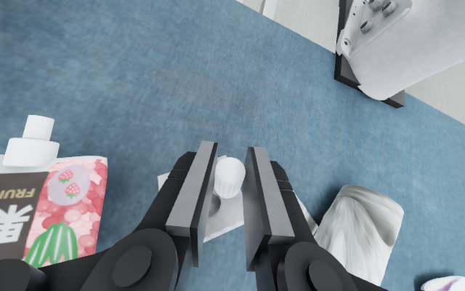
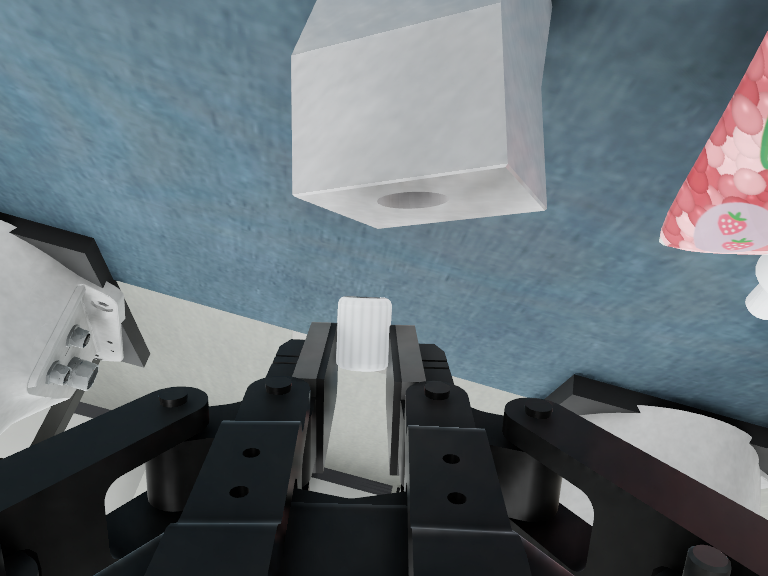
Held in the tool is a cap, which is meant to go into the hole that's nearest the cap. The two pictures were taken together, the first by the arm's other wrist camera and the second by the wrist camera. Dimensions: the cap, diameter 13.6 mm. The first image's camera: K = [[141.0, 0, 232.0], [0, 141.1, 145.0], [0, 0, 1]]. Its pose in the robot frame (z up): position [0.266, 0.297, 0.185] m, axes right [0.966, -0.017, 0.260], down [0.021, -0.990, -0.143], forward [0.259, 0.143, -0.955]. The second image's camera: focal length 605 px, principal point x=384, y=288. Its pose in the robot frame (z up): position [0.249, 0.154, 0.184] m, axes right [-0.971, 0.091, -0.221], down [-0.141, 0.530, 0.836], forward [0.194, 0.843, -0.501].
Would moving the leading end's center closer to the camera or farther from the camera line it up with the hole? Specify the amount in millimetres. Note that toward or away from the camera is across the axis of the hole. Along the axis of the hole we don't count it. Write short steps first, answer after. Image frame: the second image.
The second image: leading end at x=365, y=297, hole at x=412, y=200
The first image: leading end at x=227, y=186, hole at x=207, y=202
Let g be the gap along the axis, d the offset away from the second image's camera, and s the offset to the right in the second image
s ≈ -12.8 mm
In the second image it looks 24.1 mm out along the axis: 0.97 g + 0.23 d + 0.01 s = 24.1
In the first image it looks 2.3 mm out along the axis: 0.26 g + 0.83 d + 0.49 s = 2.3
Solving: g = 24.3 mm, d = 2.7 mm
Answer: Closer, 2.7 mm

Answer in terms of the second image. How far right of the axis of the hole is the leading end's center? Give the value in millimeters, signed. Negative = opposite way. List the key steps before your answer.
Leading end at x=365, y=297, hole at x=412, y=200
Gap along the axis ≈ 24.3 mm
Pushed straight in, it lands at x=363, y=204
Its miss has a component of 49.5 px left
Scale that way ≈ 3.87 px/mm
Offset = 49.5 / 3.87 = 12.8 mm
Answer: -12.8

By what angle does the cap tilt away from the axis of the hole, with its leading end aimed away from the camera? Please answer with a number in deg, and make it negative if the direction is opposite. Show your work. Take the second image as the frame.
If it were straight, the cap would be seen about 86° from end-on
It's seen about 92° from end-on
Its back end leans 92 - 86 = 6° farther from the camera, so its leading end points closer to the camera
Answer: -6

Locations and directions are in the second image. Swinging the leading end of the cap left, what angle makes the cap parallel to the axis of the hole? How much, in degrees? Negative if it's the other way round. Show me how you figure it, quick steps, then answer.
Leading end at x=365, y=297
10 mm back along its center line: x=363, y=336
If it were straight, that would be at x=366, y=336
The difference has a component of 2.6 px left
At about 3.9 px/mm, that's 2.6 / 3.9 = 0.7 mm
Its back end leans asin(0.7 / 10) = 4° that way, so its leading end points right
Answer: 4
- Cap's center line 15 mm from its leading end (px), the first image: x=229, y=172
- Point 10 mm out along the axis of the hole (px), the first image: x=205, y=197
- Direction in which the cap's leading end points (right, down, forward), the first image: [-0.11, 0.65, 0.75]
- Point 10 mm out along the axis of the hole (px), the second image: x=413, y=239
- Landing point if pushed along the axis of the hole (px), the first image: x=226, y=198
